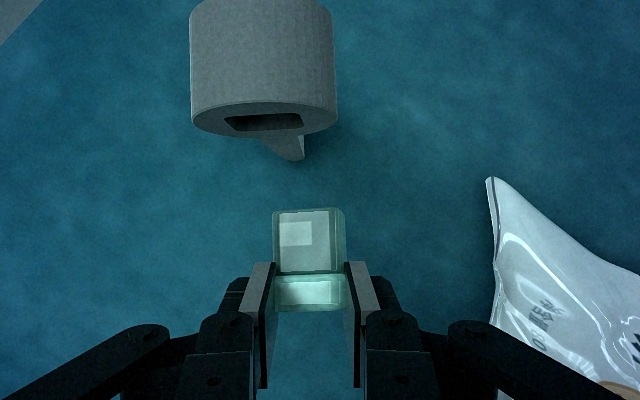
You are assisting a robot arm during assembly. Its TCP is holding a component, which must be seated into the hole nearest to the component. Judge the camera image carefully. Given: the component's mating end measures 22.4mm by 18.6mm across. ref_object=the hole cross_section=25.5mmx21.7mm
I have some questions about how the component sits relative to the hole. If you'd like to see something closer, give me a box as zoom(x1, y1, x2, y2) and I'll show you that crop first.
zoom(170, 70, 450, 350)
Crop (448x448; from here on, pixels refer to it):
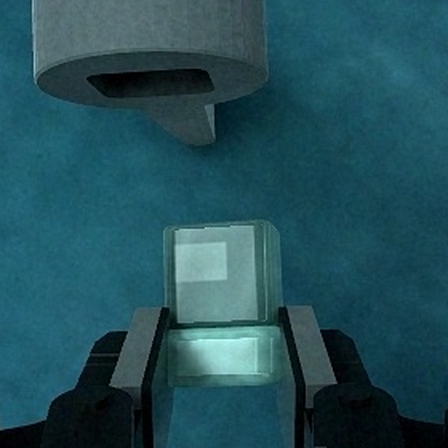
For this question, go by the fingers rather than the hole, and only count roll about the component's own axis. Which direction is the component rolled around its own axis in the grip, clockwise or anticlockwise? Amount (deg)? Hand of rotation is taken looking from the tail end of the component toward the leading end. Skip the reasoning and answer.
11° anticlockwise
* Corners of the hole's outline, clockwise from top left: (81, 75), (205, 67), (217, 92), (107, 99)
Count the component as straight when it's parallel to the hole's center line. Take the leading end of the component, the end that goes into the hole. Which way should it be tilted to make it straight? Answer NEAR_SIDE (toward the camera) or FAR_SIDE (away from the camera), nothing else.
NEAR_SIDE
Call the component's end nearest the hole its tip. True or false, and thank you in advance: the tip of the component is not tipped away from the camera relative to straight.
False
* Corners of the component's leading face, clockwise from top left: (159, 224), (270, 217), (281, 231), (182, 237)
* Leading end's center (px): (223, 228)
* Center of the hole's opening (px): (153, 84)
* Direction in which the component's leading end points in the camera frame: [-0.04, -0.98, 0.19]
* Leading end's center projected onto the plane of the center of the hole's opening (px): (216, 79)
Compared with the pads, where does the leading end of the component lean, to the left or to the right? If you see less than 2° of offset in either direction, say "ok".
ok
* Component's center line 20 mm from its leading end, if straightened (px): (227, 324)
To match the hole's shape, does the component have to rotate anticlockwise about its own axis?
No
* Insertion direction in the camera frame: [-0.04, -1.00, 0.09]
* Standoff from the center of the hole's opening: 32.0 mm
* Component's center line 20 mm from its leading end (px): (226, 324)
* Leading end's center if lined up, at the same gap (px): (158, 231)
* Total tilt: 6°
